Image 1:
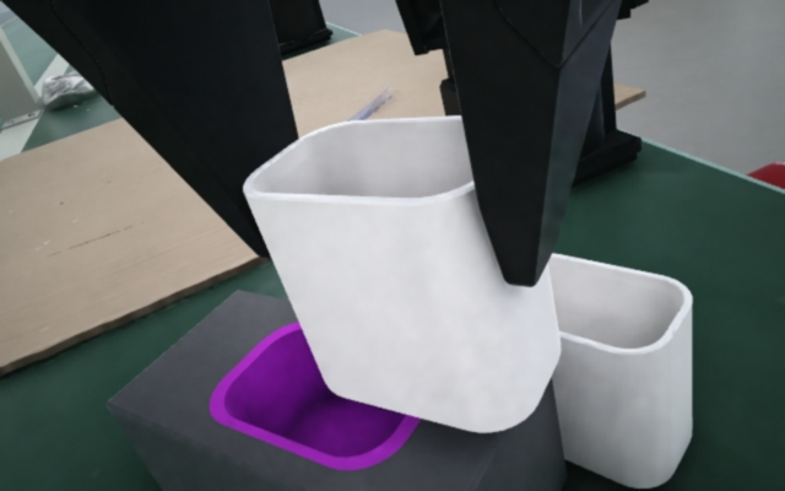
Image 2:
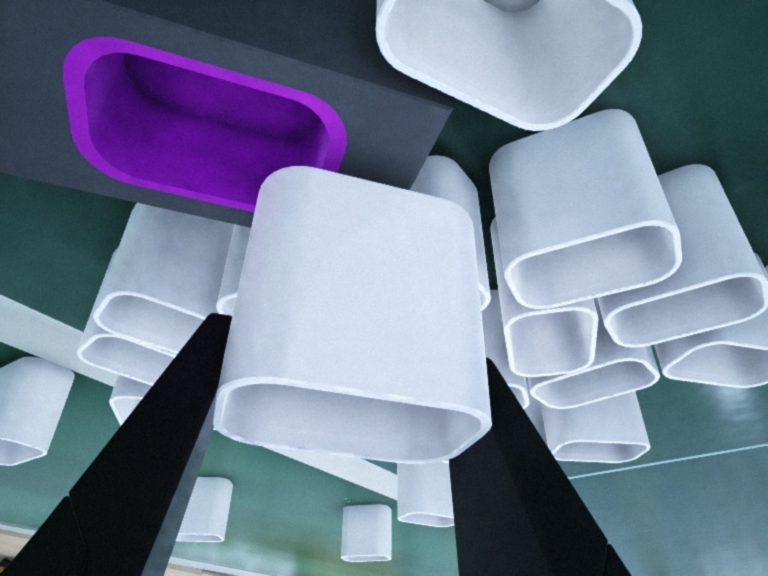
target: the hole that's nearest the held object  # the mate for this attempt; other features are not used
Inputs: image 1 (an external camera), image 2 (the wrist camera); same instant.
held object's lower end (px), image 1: (438, 361)
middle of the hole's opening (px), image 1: (323, 383)
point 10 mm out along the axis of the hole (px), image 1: (310, 350)
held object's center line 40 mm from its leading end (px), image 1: (380, 166)
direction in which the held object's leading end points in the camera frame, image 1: [0.25, 0.83, 0.49]
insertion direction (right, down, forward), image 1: [0.24, 0.83, 0.50]
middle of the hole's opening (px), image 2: (210, 142)
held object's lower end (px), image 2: (362, 228)
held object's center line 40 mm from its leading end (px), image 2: (351, 416)
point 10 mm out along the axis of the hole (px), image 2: (200, 176)
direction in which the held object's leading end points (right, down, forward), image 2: [0.02, -0.82, 0.58]
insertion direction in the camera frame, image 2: [0.01, -0.82, 0.58]
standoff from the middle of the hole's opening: 14.8 mm
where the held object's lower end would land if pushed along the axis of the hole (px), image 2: (364, 177)
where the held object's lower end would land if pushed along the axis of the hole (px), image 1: (453, 417)

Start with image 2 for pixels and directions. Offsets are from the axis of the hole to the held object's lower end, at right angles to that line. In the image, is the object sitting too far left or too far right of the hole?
Right

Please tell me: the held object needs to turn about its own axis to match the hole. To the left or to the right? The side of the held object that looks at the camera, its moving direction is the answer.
right

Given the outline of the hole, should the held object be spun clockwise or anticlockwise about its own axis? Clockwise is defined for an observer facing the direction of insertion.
clockwise

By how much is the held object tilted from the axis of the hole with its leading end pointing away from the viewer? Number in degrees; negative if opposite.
-0.3

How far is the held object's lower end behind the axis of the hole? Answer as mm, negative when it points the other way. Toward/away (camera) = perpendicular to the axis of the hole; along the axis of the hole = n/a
1.3

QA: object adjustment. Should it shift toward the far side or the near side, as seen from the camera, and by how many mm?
Near side, 1.3 mm

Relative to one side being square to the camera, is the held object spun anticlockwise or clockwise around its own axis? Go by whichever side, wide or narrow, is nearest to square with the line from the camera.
clockwise

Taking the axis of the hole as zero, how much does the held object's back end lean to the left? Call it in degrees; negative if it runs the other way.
0.7

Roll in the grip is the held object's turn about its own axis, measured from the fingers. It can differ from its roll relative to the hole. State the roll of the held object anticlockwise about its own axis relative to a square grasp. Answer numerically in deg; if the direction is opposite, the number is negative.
-0.8
